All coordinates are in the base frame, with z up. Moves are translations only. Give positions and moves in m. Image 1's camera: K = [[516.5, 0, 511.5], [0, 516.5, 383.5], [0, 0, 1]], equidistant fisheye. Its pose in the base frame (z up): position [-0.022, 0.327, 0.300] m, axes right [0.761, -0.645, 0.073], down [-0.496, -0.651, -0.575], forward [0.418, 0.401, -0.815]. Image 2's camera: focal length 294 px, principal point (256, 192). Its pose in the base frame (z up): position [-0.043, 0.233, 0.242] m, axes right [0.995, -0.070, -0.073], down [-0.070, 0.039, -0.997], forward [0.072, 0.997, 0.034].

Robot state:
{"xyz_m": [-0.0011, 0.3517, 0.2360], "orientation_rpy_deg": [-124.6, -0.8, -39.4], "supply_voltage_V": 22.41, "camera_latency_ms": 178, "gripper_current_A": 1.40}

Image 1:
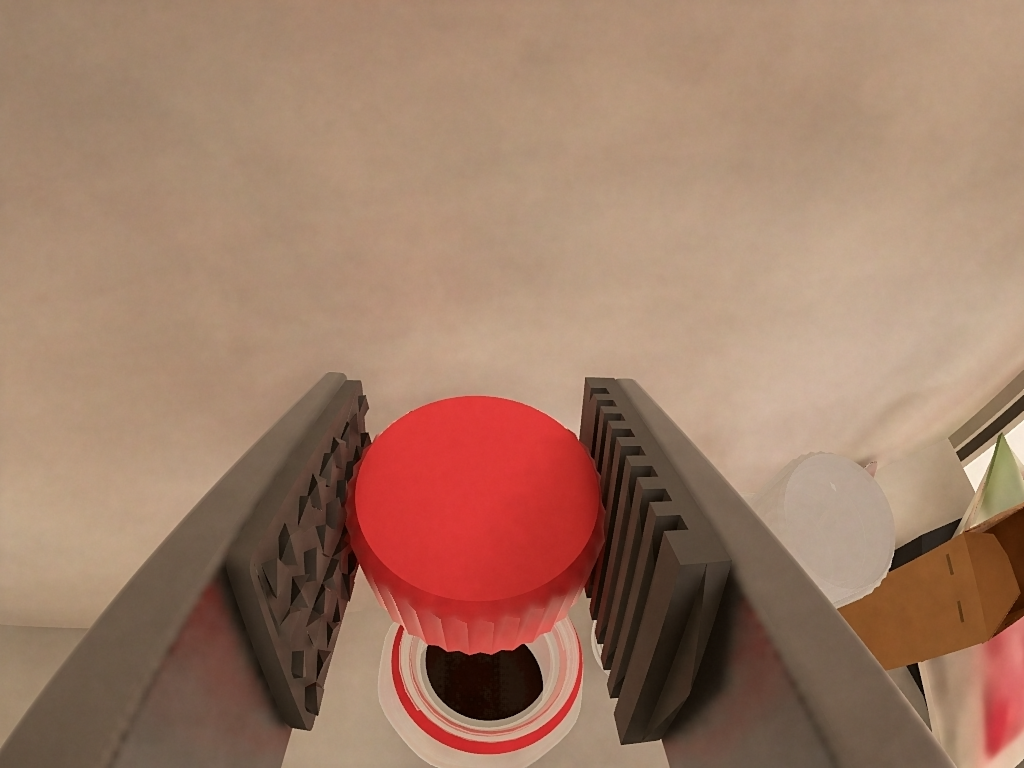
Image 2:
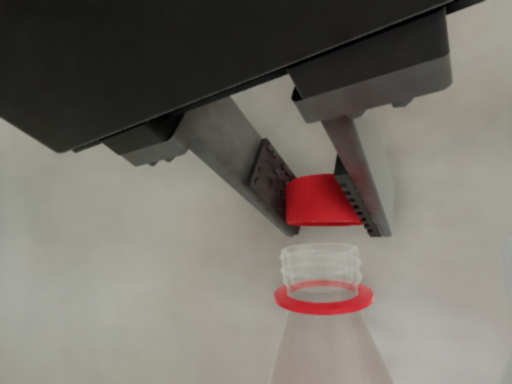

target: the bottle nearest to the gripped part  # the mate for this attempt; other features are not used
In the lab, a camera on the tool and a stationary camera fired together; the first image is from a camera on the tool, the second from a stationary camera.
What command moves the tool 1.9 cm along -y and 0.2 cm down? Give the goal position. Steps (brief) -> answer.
Now at [-0.0011, 0.3517, 0.2360]
Move by [0.0000, -0.0190, -0.0020]
x: -0.0011 + 0.0000 = -0.0011
y: 0.3517 - 0.0190 = 0.3327
z: 0.2360 - 0.0020 = 0.2340
=> [-0.0011, 0.3327, 0.2340]
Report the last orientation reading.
[-124.6, -0.8, -39.4]
